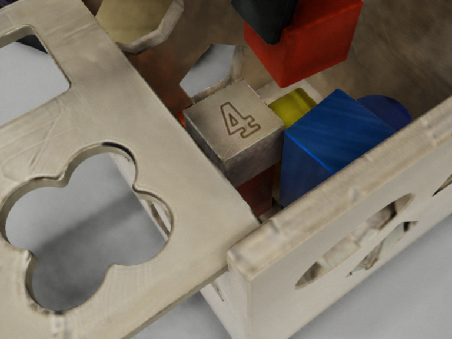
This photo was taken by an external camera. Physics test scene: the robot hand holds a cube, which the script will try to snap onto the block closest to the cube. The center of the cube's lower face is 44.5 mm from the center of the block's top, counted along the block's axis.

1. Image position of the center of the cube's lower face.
(294, 49)

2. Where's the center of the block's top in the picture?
(295, 118)

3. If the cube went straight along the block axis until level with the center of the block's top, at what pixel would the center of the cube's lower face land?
(286, 119)

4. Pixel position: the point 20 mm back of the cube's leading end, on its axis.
(300, 7)

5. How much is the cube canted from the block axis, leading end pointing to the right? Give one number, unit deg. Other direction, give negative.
-2

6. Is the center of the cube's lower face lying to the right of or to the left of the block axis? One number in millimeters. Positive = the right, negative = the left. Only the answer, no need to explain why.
-3.6

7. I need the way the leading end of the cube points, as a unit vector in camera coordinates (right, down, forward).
[0.03, 0.47, 0.88]

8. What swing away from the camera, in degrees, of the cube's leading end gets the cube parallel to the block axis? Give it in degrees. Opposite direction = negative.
-2

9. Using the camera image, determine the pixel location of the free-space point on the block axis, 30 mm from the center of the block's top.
(300, 73)

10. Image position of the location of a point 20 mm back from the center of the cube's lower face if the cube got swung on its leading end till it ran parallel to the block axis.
(298, 6)

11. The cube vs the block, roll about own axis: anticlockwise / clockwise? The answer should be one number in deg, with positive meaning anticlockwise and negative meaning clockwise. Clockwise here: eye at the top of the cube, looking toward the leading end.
-6

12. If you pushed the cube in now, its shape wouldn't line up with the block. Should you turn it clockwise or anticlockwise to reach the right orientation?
Turn it anticlockwise.

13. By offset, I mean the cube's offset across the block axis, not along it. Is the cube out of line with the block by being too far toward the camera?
Yes

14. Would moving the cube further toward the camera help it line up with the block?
No

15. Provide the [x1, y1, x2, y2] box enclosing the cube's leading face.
[242, 11, 347, 90]

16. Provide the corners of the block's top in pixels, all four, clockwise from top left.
(252, 112), (300, 84), (339, 123), (289, 154)
